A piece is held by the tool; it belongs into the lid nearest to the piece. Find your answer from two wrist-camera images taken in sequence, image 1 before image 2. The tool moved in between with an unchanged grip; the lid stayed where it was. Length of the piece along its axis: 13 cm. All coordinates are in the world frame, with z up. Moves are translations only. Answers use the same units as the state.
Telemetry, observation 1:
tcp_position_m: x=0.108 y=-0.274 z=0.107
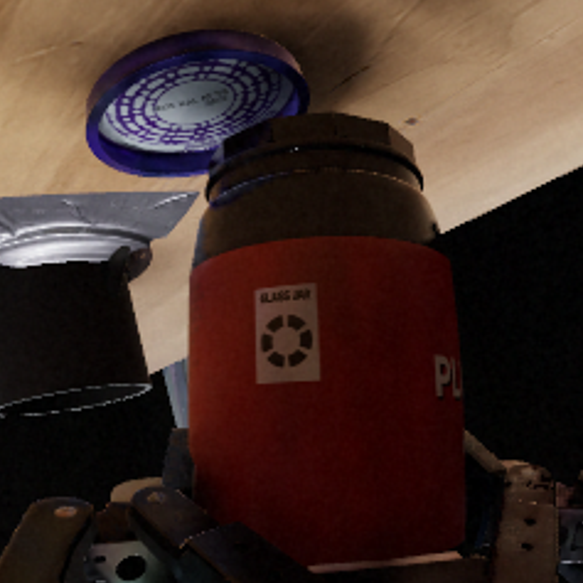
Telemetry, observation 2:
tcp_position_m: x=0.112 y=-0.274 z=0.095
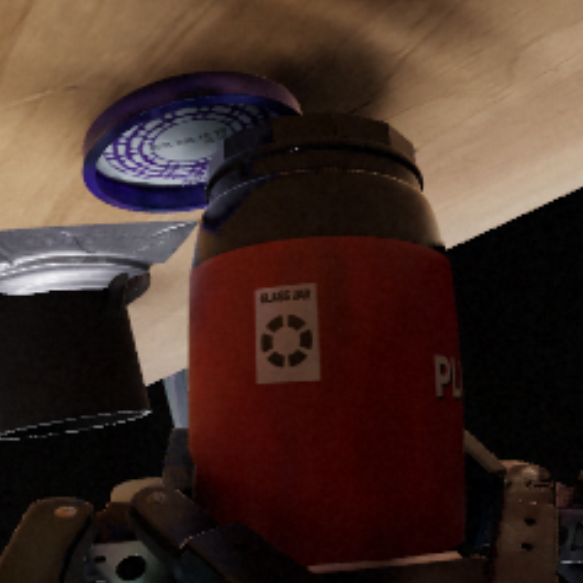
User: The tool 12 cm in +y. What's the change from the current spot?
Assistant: x=0.000 y=0.120 z=0.000
